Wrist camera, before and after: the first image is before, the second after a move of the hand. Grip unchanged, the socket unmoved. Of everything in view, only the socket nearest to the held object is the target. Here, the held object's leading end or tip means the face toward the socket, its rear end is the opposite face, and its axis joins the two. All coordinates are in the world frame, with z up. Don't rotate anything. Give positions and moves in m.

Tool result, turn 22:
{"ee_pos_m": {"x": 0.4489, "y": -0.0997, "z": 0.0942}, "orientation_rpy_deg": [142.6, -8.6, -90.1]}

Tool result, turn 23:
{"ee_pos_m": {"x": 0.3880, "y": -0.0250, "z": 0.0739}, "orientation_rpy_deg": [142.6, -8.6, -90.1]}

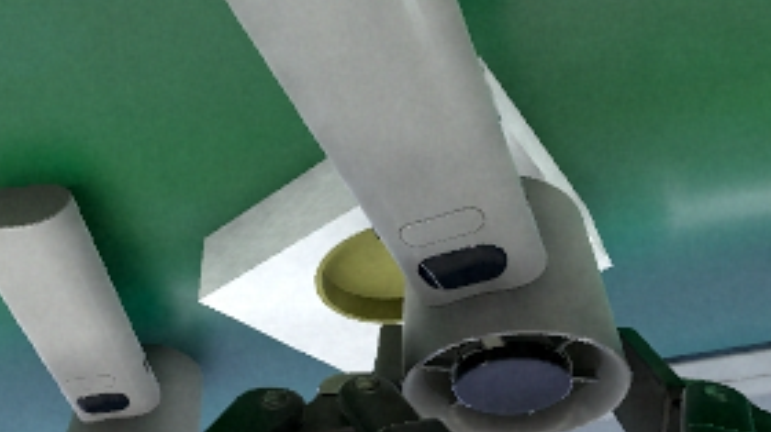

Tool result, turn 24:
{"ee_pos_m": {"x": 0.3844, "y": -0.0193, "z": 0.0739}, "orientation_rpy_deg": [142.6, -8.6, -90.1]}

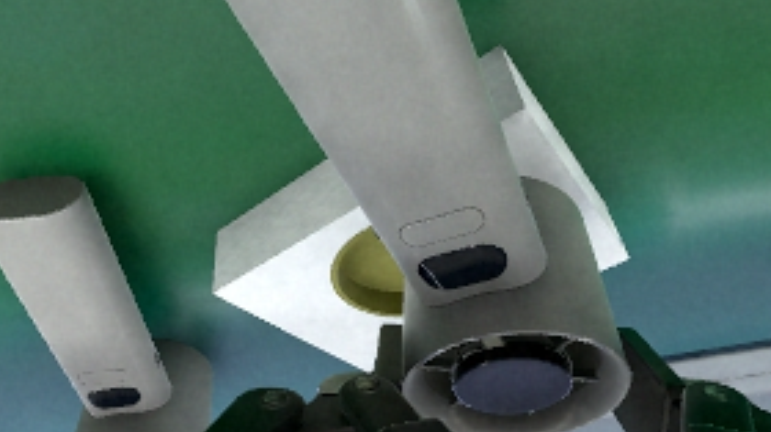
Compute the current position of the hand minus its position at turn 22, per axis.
{"x": -0.0645, "y": 0.0804, "z": -0.0203}
